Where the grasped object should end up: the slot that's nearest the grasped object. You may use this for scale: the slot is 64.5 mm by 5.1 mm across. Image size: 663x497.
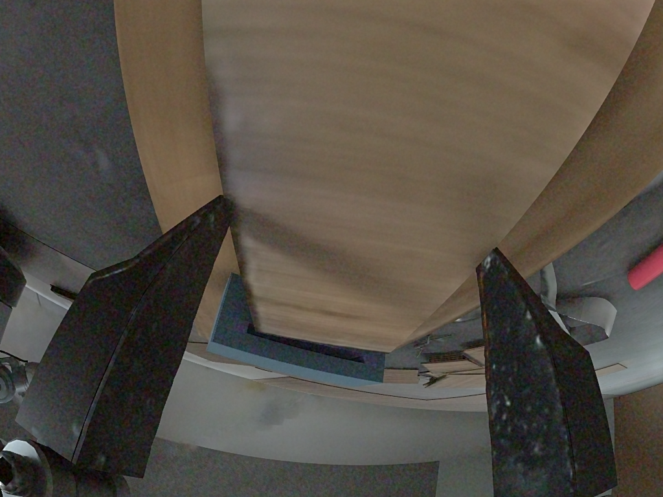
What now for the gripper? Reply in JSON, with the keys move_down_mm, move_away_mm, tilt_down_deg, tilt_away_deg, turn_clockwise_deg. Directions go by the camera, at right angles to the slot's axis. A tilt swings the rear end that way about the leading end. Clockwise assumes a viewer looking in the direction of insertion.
{"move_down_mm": -0.3, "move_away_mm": -0.5, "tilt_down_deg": 13, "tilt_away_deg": 14, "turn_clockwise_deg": 0}
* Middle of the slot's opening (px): (310, 345)
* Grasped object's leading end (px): (323, 341)
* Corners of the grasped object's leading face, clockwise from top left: (257, 325), (389, 348), (388, 354), (255, 331)
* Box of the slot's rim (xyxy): [246, 322, 366, 363]
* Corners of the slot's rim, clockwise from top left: (249, 322), (366, 354), (365, 363), (246, 333)
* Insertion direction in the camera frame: [-0.44, 0.43, 0.78]
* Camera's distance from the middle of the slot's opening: 15.2 cm
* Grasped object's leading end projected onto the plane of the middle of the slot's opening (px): (311, 346)
